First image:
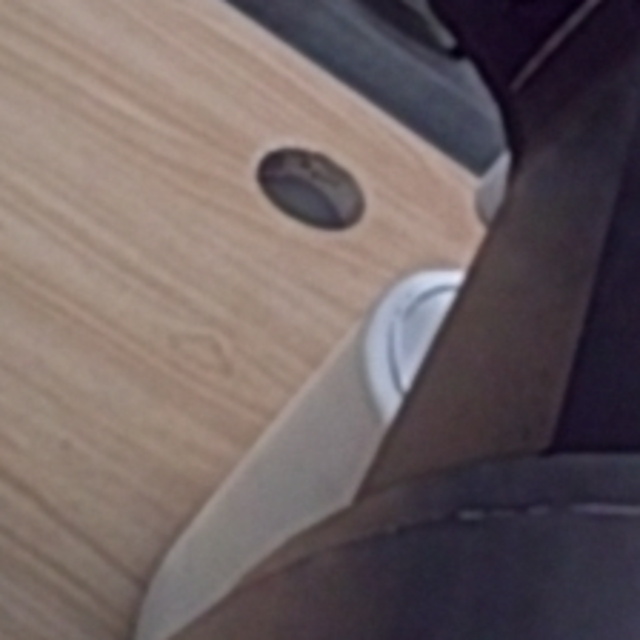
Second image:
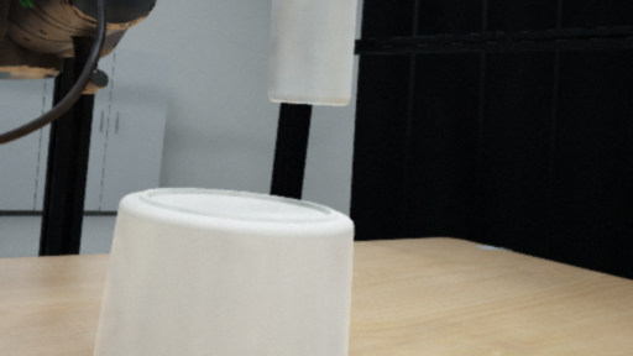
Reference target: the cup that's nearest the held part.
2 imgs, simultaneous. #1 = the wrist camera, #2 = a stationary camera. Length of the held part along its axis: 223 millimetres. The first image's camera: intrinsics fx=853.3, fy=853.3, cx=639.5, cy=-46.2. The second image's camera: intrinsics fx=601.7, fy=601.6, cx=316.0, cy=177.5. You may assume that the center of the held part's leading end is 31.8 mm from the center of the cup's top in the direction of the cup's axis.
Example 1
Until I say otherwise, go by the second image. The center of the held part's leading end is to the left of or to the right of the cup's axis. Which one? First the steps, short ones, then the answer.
Leading end at (308, 103), cup at (240, 207)
Gap along the axis ≈ 31.8 mm
Pushed straight on, it lands at (296, 209)
Its miss has a component of 56.4 px to the right
Scale that way ≈ 3.45 px/mm
Offset = 56.4 / 3.45 = 16.3 mm
=> right
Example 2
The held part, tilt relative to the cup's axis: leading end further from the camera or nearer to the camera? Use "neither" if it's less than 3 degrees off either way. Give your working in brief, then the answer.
Leading end at (308, 103)
20 mm back along its center line: (312, 33)
If it were straight, that would be at (316, 34)
The difference has a component of 0.9 px nearer to the camera
At about 0.59 px/mm, that's 0.9 / 0.59 = 1.5 mm
Its rear end leans asin(1.5 / 20) = 4° that way, so its leading end points further from the camera
=> further
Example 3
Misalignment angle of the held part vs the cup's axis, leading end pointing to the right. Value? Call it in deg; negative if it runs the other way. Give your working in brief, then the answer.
Leading end at (308, 103)
20 mm back along its center line: (312, 33)
If it were straight, that would be at (316, 34)
The difference has a component of 4.2 px to the left
At about 3.43 px/mm, that's 4.2 / 3.43 = 1.2 mm
Its rear end leans asin(1.2 / 20) = 3° that way, so its leading end points to the right
=> 3
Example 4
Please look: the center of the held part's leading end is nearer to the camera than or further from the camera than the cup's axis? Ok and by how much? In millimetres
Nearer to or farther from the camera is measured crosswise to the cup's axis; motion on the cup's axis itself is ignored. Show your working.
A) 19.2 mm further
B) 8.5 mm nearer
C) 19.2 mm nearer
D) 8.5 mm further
The second image: leading end at (308, 103), cup at (240, 207)
The first image: leading end at (513, 225), cup at (497, 379)
Let g be the gap along the axis, d the offset away from the second image's camera, and s the offset to the right in the second image
s ≈ 16.3 mm
In the second image it looks 32.5 mm out along the axis: 0.99 g + 0.13 d - 0.01 s = 32.5
In the first image it looks 24.9 mm out along the axis: 0.8 g - 0.55 d + 0.25 s = 24.9
Solving: g = 31.9 mm, d = 8.5 mm
=> D
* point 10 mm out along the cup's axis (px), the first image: (521, 349)
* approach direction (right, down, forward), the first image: [-0.59, 0.79, 0.19]
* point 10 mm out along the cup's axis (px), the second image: (244, 172)
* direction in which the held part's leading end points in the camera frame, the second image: [-0.06, 0.99, 0.14]
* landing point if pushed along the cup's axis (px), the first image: (436, 325)
